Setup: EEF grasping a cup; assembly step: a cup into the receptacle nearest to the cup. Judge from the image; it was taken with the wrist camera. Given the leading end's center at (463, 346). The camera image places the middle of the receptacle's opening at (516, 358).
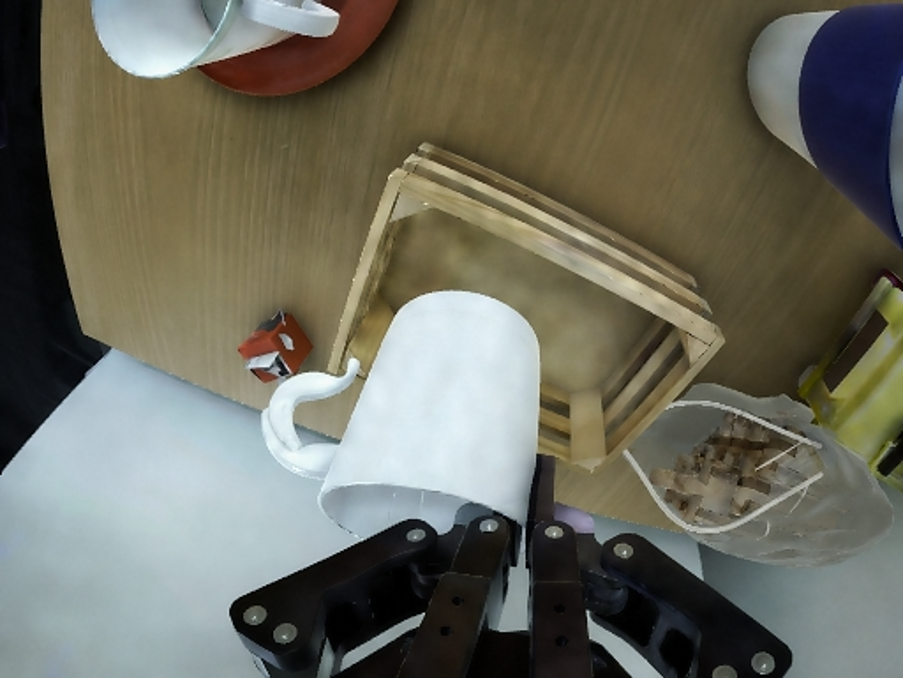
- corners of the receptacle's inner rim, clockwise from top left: (397, 190), (712, 345), (592, 470), (337, 366)
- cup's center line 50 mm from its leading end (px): (442, 448)
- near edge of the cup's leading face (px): (469, 290)
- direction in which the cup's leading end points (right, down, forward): [0.17, -0.73, 0.66]
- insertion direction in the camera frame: [0.17, -0.59, 0.79]
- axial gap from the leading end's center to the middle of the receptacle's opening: 0.80 cm
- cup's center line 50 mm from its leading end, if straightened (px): (441, 433)
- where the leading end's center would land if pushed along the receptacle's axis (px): (466, 335)

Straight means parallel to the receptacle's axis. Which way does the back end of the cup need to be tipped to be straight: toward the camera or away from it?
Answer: The back end needs to be tipped toward the camera.

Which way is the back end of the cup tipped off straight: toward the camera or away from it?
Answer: The back end is tipped away from the camera.

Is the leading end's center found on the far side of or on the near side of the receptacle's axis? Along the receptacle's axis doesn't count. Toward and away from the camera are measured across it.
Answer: near side
